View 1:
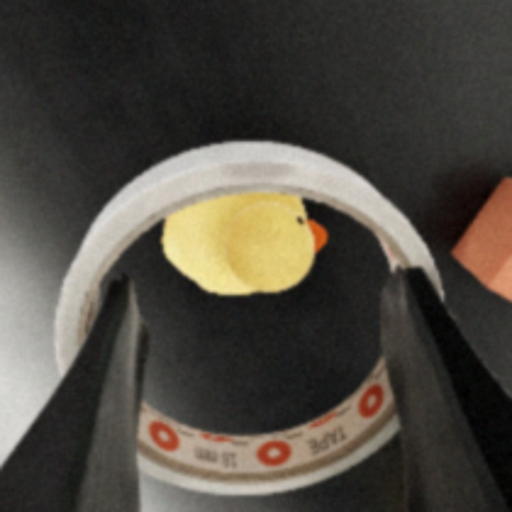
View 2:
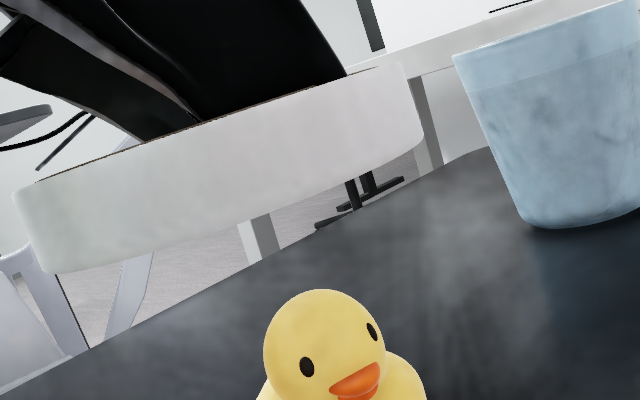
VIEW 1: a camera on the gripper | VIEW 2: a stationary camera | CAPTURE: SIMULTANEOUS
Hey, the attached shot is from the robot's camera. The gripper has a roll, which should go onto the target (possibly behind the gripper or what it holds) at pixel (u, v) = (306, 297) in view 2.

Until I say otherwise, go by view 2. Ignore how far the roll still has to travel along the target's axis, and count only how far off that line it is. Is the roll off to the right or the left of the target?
It's off to the left.
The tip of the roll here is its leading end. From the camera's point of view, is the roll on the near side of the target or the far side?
The far side.
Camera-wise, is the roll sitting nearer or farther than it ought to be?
farther
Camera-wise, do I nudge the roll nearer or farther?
nearer
